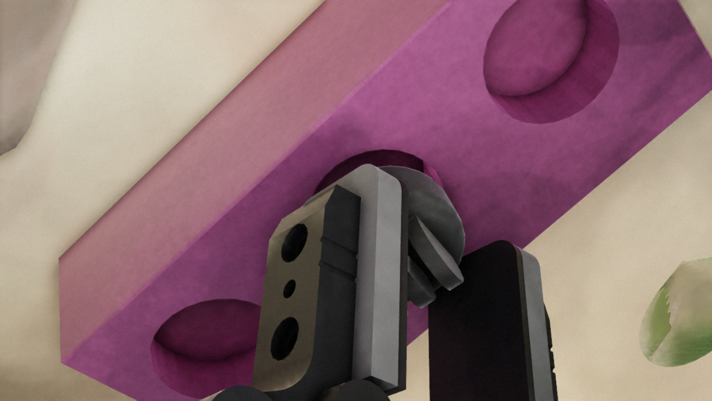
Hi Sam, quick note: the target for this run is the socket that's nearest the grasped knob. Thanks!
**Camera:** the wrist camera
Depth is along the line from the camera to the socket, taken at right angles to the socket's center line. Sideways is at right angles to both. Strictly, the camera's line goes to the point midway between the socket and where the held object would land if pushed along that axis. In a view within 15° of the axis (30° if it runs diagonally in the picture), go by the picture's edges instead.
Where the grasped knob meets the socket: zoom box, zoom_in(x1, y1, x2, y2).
zoom_in(210, 90, 480, 360)
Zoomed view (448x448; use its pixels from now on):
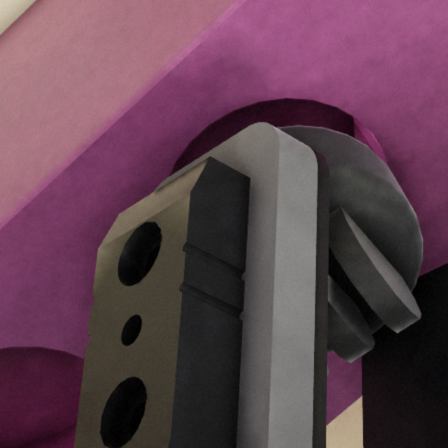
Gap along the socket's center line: 6.4 mm
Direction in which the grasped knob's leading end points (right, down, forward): [-0.25, -0.58, 0.78]
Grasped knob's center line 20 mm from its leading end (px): (341, 336)
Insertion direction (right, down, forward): [-0.29, -0.55, 0.79]
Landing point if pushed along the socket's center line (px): (272, 190)

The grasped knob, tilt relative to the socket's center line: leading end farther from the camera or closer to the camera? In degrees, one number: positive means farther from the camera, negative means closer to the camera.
-1

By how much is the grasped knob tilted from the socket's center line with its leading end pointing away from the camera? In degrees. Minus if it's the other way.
-1

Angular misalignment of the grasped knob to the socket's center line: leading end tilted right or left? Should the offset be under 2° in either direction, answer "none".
Right
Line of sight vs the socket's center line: 40°
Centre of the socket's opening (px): (279, 201)
